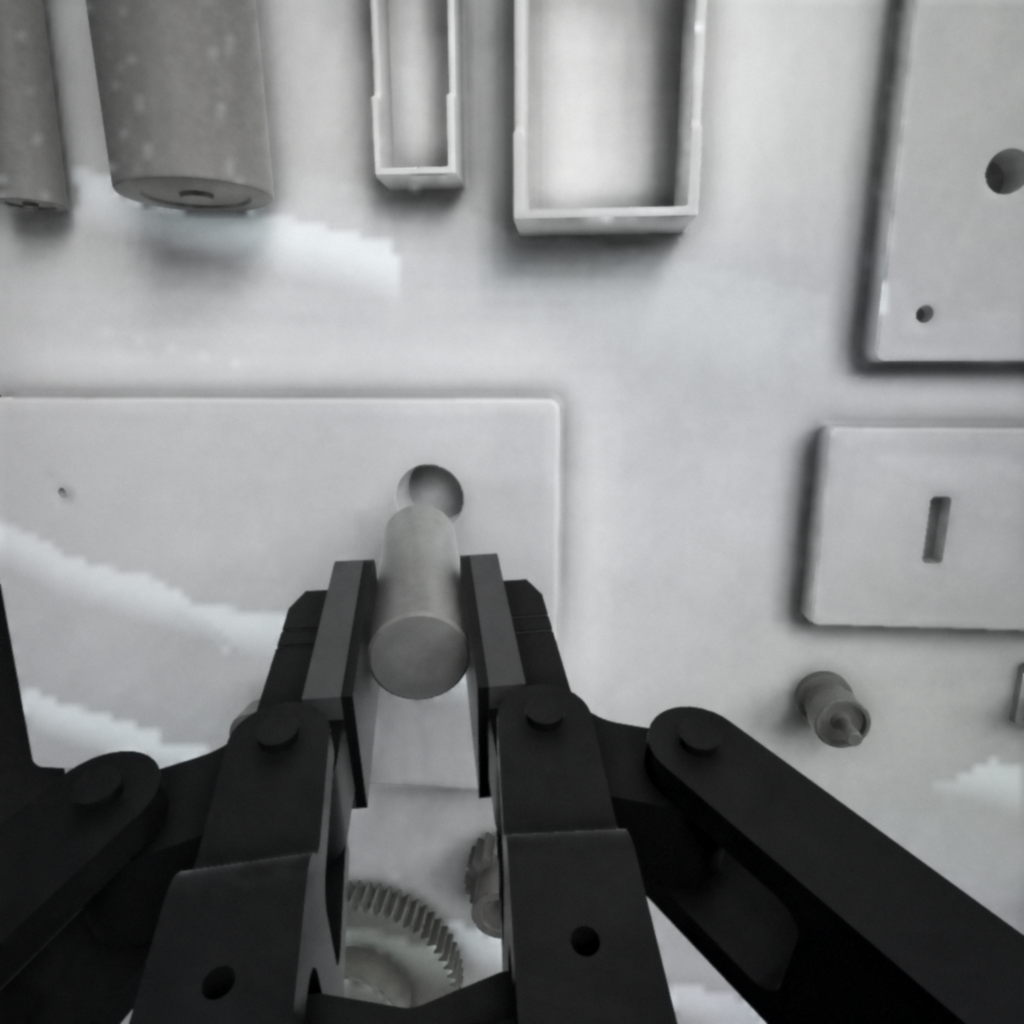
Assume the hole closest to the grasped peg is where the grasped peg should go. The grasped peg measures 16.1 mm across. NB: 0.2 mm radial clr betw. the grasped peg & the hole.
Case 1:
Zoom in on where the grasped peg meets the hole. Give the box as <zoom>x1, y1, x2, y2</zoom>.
<zoom>260, 410, 560, 710</zoom>
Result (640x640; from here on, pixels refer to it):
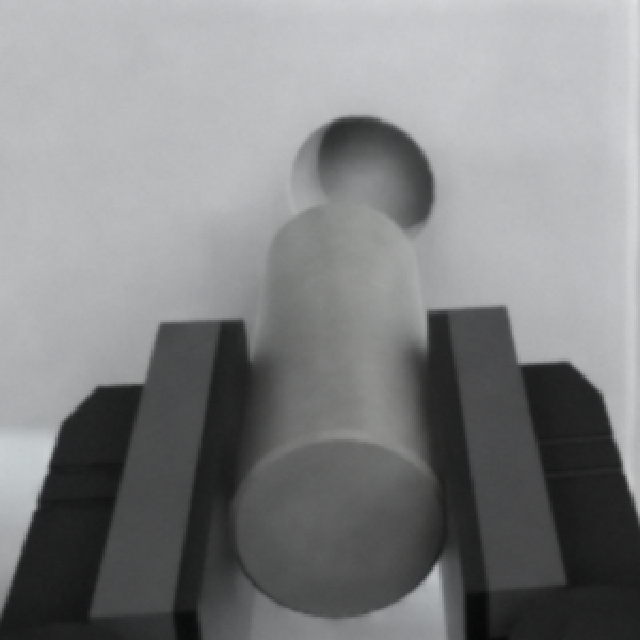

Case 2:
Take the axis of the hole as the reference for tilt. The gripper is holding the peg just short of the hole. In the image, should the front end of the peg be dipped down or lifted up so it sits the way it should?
down

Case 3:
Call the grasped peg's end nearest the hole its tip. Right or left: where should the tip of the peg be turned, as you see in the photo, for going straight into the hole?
right

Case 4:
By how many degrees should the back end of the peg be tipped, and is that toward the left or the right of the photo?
12.1°, toward the left.

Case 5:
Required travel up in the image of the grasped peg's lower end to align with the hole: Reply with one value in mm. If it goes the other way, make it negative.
5.7

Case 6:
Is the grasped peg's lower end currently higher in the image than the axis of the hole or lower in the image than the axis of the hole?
Lower
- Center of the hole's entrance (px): (361, 189)
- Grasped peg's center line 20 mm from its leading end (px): (340, 354)
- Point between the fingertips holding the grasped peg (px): (341, 451)
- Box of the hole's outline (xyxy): [289, 117, 433, 259]
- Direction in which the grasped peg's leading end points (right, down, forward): [-0.13, -0.35, 0.93]
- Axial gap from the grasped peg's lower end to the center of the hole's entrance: 15.7 mm
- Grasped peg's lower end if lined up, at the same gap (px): (330, 219)
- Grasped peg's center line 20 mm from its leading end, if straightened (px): (293, 328)
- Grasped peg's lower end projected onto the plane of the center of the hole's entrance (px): (370, 237)
